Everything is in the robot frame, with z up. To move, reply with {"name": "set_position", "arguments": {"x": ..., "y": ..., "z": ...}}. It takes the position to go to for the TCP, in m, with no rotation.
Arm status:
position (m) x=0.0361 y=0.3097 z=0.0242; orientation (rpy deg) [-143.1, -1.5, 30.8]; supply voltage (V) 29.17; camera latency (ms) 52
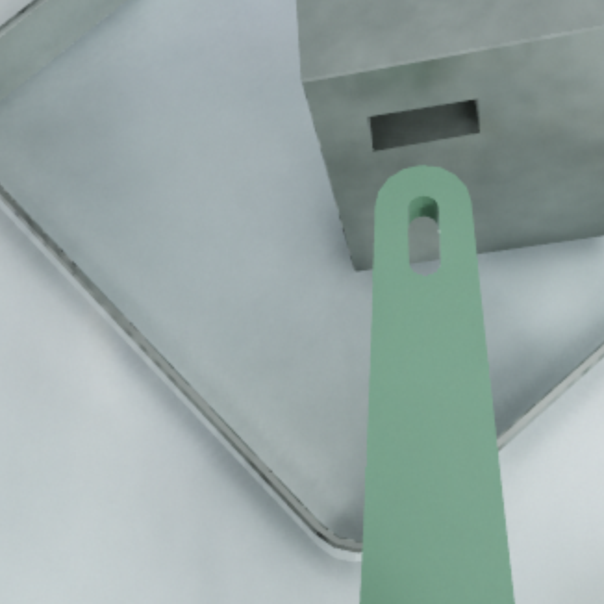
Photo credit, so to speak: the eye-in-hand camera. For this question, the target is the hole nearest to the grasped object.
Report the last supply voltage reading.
29.17 V
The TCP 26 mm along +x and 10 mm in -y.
{"name": "set_position", "arguments": {"x": 0.0621, "y": 0.2997, "z": 0.0242}}
